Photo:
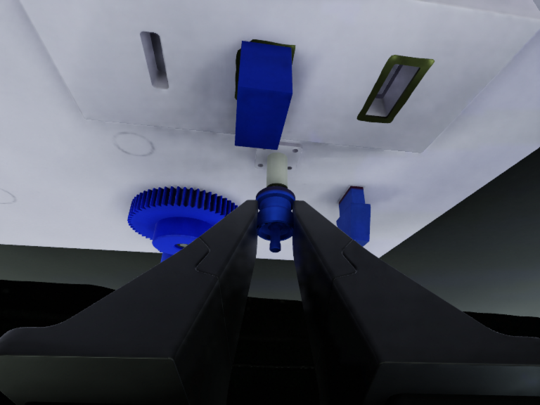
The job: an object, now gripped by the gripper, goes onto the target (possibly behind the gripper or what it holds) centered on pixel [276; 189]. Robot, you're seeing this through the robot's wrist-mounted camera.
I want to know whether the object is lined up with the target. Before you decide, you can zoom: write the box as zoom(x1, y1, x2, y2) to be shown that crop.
zoom(220, 150, 340, 270)
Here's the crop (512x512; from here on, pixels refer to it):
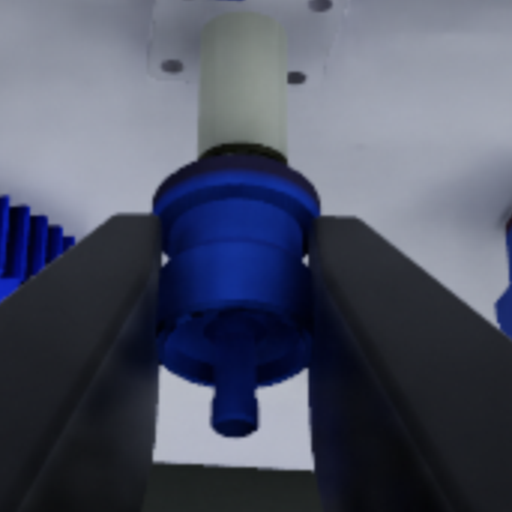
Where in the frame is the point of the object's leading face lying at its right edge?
(320,203)
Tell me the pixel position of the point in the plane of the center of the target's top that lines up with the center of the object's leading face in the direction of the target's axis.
(236,150)
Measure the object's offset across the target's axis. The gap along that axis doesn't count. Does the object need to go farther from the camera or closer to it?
Farther from the camera, by 3.8 mm.
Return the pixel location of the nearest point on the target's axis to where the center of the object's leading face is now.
(242,223)
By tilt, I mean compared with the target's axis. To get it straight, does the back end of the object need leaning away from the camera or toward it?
Away from the camera
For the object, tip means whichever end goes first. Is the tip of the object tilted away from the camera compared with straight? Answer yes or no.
yes
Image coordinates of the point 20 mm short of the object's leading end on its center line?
(234,403)
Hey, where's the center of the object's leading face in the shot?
(236,202)
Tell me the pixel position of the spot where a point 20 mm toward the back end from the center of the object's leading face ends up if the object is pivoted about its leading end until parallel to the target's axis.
(234,421)
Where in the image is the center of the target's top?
(242,171)
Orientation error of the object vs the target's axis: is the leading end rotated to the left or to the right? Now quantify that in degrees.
0 degrees
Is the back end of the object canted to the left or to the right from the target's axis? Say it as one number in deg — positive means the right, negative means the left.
0
